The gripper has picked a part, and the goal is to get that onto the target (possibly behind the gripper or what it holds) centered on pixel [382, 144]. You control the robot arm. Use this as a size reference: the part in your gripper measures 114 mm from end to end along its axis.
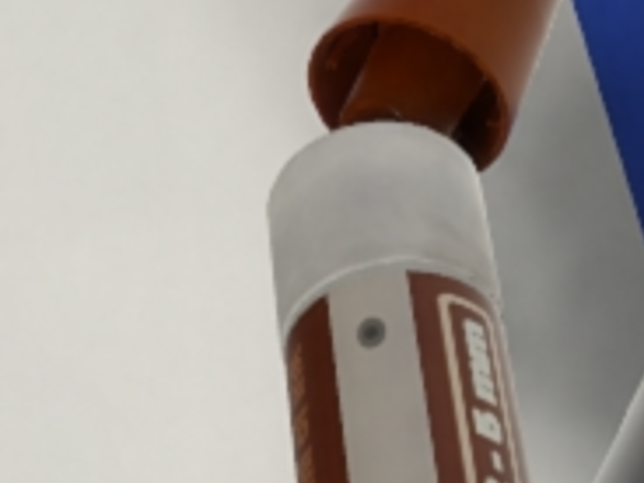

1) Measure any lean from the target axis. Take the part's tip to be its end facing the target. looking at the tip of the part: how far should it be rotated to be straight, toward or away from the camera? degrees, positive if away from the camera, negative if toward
-12°

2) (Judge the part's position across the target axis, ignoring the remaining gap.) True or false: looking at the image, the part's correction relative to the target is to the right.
False

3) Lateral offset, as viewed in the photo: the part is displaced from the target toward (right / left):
Right

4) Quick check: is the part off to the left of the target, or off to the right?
It's off to the right.

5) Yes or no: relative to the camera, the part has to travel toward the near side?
No

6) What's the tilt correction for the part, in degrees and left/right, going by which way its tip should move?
25° right
